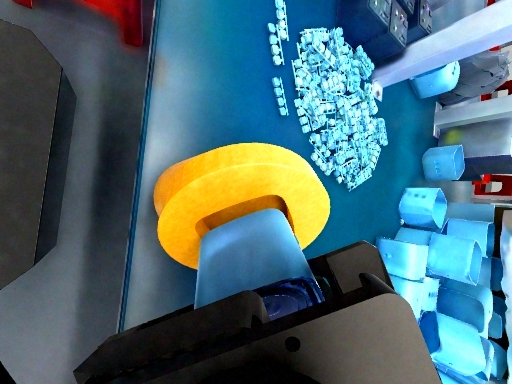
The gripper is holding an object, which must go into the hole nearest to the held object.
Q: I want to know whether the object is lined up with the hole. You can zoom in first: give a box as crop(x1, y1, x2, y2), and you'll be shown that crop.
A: crop(130, 120, 330, 320)
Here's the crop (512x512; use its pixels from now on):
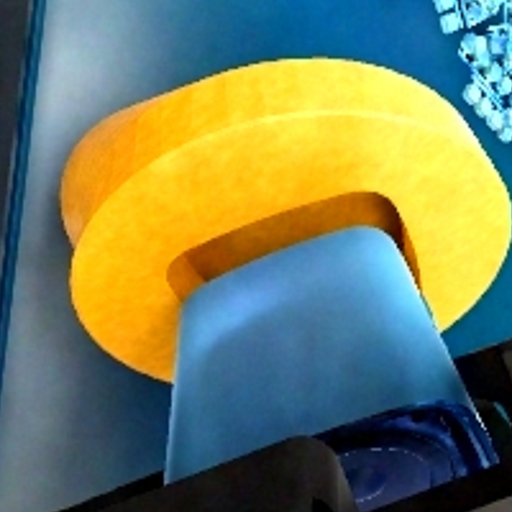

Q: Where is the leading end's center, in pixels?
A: (313, 331)

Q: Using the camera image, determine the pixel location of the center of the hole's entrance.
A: (305, 287)

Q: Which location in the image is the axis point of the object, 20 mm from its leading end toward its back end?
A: (323, 379)

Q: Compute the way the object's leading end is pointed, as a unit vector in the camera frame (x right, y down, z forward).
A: [-0.16, -0.49, 0.86]

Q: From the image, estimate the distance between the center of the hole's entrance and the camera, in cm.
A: 18.5 cm

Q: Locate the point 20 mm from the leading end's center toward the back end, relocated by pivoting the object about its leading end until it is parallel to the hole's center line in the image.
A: (325, 388)

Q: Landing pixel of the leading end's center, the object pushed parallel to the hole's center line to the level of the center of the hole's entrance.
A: (308, 304)

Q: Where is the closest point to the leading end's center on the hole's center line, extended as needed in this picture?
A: (311, 315)

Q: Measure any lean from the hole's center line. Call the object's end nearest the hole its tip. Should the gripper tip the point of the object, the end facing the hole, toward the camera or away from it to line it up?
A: Toward the camera

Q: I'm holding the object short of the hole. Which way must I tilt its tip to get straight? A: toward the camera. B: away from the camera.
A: A

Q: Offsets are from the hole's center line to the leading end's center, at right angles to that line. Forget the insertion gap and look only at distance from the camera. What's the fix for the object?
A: Move it toward the camera.

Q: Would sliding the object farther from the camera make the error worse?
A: Yes
